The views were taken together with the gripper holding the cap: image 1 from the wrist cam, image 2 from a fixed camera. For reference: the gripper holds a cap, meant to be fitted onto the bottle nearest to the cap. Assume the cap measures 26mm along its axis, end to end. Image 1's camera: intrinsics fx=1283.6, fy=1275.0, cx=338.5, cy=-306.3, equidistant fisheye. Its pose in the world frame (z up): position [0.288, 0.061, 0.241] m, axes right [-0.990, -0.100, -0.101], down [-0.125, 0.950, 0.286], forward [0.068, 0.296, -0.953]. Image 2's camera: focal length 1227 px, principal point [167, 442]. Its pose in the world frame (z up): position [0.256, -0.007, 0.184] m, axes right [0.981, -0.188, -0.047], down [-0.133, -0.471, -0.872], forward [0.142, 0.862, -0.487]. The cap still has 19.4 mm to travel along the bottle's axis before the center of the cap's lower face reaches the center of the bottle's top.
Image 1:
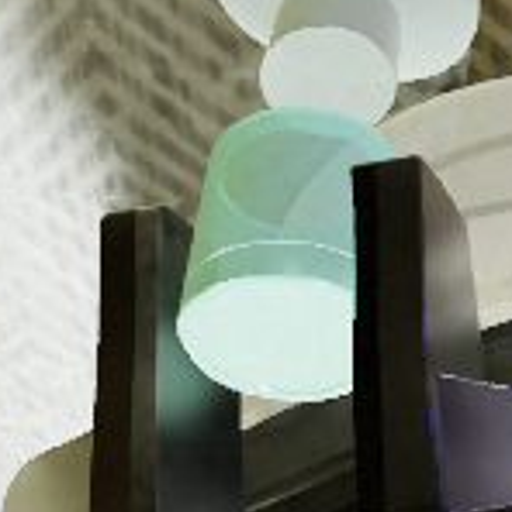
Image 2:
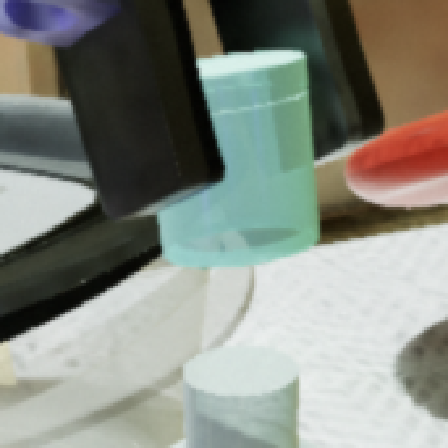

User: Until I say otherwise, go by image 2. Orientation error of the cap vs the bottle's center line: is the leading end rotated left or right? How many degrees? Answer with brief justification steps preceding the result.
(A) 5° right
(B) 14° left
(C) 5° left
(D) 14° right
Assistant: Leading end at [241, 247]
20 mm back along its center line: [226, 104]
If it were straight, that would be at [238, 106]
The difference has a component of 12.5 px left
At about 7.37 px/mm, that's 12.5 / 7.37 = 1.7 mm
Its tail end leans asin(1.7 / 20) = 5° that way, so its leading end points right
Answer: A
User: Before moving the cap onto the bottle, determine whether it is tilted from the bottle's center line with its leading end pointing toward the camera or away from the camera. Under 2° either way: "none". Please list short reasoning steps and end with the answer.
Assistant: If it were straight, the cap would be seen about 70° from end-on
It's seen about 76° from end-on
Its tail end leans 76 - 70 = 6° away from the camera, so its leading end points toward the camera
Answer: toward
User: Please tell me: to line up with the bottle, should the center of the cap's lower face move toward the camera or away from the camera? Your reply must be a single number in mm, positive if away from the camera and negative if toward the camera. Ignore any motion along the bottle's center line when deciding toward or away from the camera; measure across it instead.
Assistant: -0.1
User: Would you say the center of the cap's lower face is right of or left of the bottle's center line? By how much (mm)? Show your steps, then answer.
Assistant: Leading end at [241, 247], bottle at [240, 369]
Gap along the axis ≈ 19.4 mm
Pushed straight on, it lands at [243, 369]
Its miss has a component of 3.2 px right
Scale that way ≈ 6.65 px/mm
Offset = 3.2 / 6.65 = 0.5 mm
Answer: 0.5 mm right
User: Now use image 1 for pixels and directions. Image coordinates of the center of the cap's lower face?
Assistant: [305, 173]
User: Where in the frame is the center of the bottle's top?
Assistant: [327, 82]
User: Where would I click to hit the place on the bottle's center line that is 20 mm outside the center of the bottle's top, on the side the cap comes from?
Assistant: [308, 177]
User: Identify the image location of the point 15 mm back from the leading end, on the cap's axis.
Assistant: [295, 268]
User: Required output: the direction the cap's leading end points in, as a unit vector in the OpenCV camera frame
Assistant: [0.05, -0.40, 0.91]
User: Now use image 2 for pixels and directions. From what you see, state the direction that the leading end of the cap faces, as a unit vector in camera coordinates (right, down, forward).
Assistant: [0.13, 0.91, 0.39]
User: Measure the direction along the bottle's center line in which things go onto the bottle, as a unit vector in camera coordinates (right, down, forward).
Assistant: [0.05, 0.87, 0.49]
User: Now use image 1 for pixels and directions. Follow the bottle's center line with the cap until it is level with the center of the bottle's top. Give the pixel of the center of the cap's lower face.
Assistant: [324, 82]
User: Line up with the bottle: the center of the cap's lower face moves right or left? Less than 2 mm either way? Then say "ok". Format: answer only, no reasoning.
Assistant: ok
